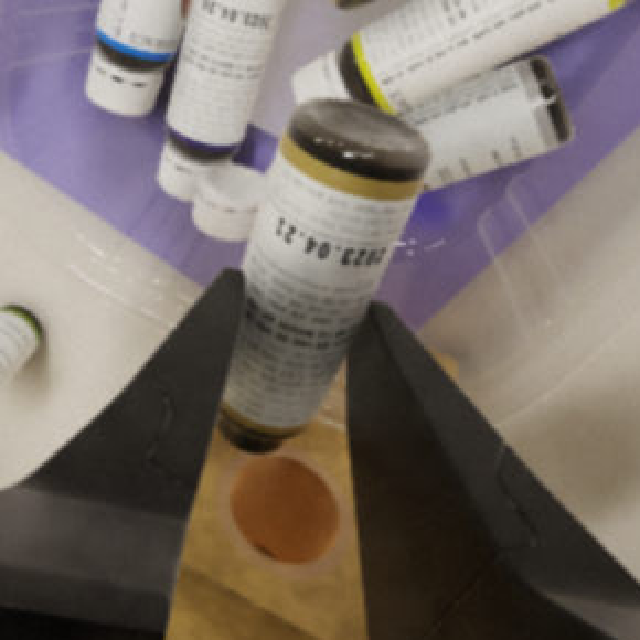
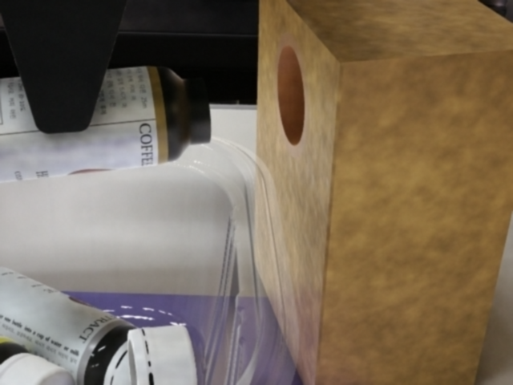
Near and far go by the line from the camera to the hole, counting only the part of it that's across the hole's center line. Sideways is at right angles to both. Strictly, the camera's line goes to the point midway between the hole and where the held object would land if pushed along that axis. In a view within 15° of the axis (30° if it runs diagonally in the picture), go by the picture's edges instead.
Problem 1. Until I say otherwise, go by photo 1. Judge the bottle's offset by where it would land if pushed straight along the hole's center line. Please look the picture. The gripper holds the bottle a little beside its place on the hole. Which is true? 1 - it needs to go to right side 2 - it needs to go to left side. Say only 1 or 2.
1

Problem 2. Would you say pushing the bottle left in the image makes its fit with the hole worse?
Yes
